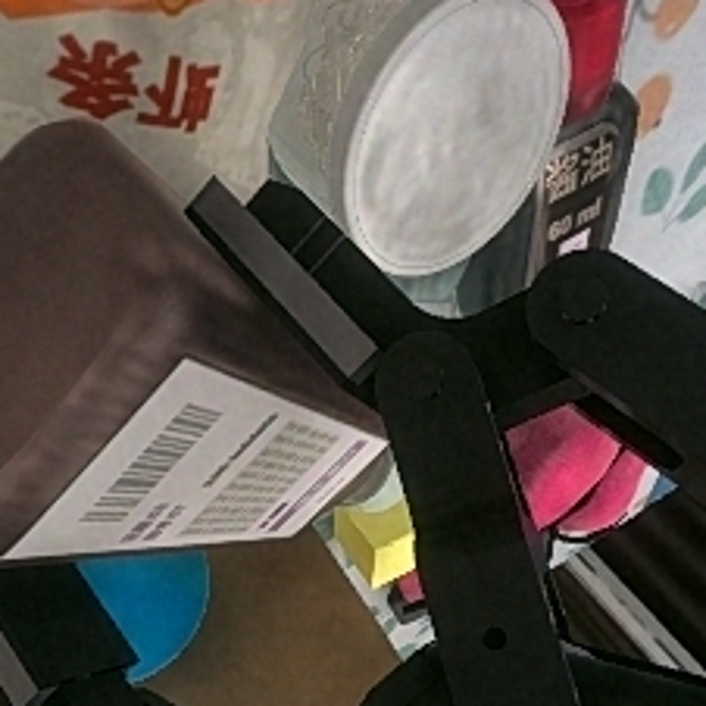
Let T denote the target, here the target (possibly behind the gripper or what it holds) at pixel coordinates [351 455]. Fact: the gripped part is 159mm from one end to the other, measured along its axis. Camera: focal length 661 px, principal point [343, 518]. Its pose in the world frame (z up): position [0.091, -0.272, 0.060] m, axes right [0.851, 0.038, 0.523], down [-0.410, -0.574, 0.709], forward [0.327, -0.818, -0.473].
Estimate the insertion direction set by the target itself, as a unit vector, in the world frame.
[0.72, -0.69, 0.00]
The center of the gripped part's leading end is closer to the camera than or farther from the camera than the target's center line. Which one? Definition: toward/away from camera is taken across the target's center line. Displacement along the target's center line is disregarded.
Closer
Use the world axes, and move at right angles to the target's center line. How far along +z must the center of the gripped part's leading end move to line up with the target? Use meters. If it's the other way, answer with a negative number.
-0.0027
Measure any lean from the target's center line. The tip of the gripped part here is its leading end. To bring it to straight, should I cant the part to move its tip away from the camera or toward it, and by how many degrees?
Tip toward the camera, 19°
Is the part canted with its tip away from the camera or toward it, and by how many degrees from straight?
Tip away from the camera, 19°
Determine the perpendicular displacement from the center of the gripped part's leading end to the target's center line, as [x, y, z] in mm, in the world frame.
[-1.2, -1.3, -2.7]
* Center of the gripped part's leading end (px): [344, 452]
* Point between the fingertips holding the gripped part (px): [99, 386]
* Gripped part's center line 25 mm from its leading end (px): [321, 444]
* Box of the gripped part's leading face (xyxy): [303, 408, 388, 497]
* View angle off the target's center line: 37°
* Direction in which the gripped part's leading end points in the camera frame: [0.31, 0.01, 0.95]
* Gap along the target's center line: 0.0087 m
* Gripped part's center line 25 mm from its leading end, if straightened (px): [300, 438]
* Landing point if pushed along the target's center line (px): [358, 457]
